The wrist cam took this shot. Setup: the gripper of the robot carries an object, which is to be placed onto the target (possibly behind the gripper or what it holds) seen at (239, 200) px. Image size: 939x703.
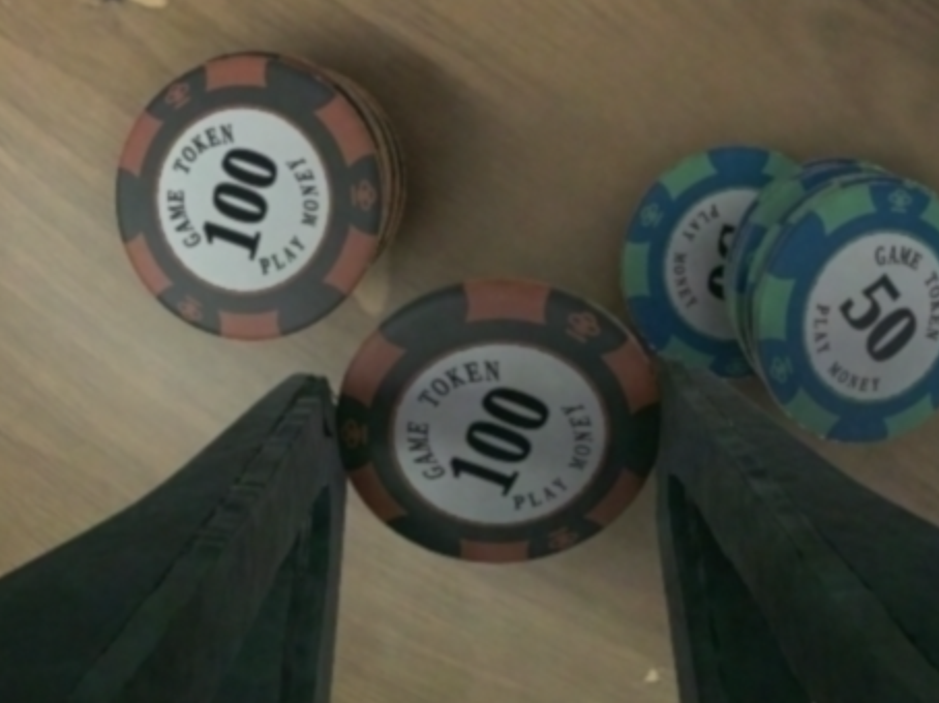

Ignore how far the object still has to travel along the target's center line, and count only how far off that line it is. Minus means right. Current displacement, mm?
-35 mm
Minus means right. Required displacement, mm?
35 mm
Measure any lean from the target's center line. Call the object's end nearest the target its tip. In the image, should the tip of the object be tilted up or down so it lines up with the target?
down
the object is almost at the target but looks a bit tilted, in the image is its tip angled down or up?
its tip is angled up.
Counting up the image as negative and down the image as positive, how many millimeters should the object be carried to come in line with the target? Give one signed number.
-27 mm
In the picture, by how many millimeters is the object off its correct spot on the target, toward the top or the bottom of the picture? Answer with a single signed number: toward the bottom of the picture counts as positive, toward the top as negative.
+27 mm
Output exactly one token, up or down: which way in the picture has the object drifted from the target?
down
